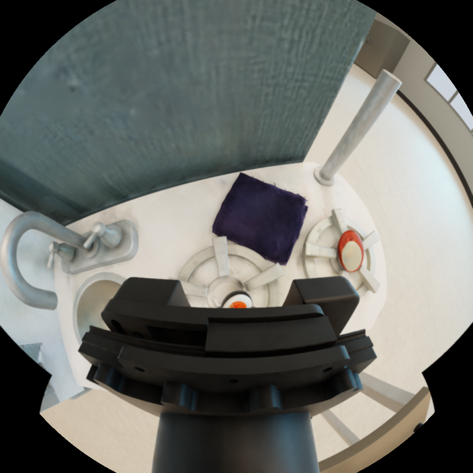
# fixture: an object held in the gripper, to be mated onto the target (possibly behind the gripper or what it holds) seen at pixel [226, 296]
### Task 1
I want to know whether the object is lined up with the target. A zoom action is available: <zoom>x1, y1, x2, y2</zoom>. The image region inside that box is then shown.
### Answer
<zoom>190, 260, 290, 360</zoom>
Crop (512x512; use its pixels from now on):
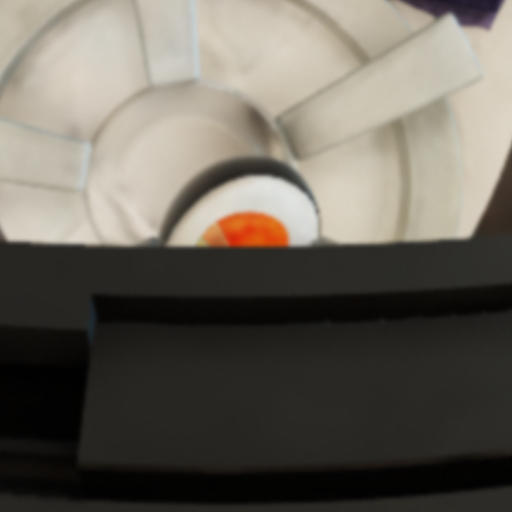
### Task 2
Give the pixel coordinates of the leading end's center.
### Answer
x=234, y=234
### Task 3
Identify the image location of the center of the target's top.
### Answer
x=189, y=186
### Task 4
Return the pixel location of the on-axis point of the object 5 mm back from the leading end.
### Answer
x=236, y=240
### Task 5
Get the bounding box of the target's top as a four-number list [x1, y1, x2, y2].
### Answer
[112, 110, 267, 263]
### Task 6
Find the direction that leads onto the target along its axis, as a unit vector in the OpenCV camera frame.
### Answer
[-0.03, 0.29, 0.96]
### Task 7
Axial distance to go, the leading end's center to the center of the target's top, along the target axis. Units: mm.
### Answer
Unclear when looking along the axis: probably 23 to 46 mm. A side view would help.
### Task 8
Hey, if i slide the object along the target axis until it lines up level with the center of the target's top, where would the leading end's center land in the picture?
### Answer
x=230, y=224
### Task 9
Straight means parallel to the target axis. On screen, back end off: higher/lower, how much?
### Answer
Lower, 8°
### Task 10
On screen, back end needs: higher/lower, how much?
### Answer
Higher, 8°
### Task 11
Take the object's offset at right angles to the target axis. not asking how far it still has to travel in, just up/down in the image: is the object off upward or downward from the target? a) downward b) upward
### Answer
a
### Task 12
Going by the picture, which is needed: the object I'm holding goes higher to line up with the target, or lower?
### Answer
higher
